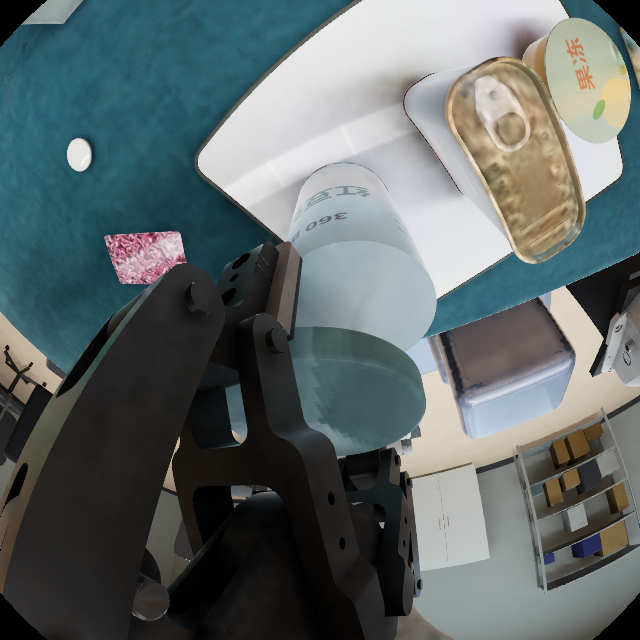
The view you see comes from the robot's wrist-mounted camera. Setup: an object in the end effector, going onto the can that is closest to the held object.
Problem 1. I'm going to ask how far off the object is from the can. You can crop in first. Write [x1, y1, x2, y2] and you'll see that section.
[210, 140, 560, 490]
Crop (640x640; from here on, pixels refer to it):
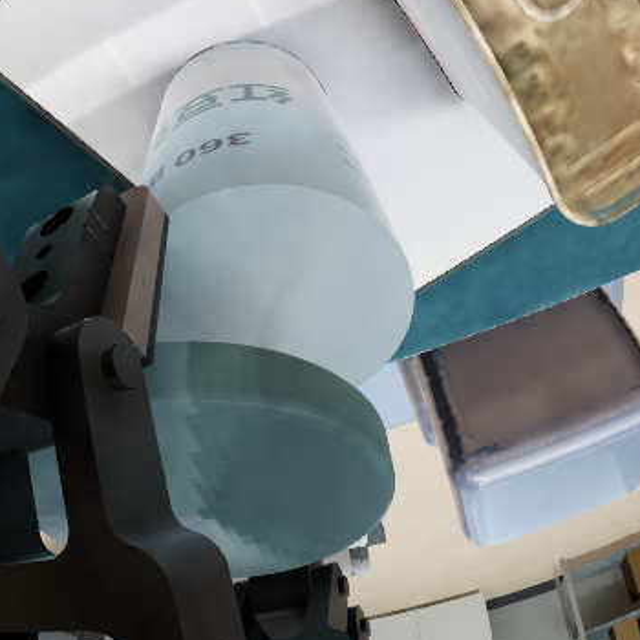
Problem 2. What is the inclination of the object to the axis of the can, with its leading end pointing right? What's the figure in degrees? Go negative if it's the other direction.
0
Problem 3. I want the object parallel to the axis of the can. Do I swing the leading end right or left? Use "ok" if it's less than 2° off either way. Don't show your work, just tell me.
ok
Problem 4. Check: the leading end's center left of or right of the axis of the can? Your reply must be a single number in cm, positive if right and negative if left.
-1.29
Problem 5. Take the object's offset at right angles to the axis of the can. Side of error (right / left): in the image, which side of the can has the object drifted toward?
Left
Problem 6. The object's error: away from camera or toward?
Away from the camera.
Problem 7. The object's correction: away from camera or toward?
Toward the camera.
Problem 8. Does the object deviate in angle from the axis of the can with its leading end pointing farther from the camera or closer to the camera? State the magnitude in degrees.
1° closer
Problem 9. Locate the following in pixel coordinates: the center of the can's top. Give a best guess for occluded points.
(264, 321)
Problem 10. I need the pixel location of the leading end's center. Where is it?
(200, 468)
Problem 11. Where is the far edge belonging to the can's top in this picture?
(261, 415)
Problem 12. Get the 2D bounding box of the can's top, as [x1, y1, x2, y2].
[112, 183, 413, 415]
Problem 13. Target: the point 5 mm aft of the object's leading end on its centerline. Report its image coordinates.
(199, 492)
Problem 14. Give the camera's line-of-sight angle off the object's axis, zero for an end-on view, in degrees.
59
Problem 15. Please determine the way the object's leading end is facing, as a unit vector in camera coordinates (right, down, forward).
[0.03, -0.69, 0.72]
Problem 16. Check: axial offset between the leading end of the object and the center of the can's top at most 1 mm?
no
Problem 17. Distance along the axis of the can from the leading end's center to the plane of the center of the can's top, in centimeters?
3.22 cm
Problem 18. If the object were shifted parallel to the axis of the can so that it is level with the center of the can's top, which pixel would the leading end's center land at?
(205, 342)
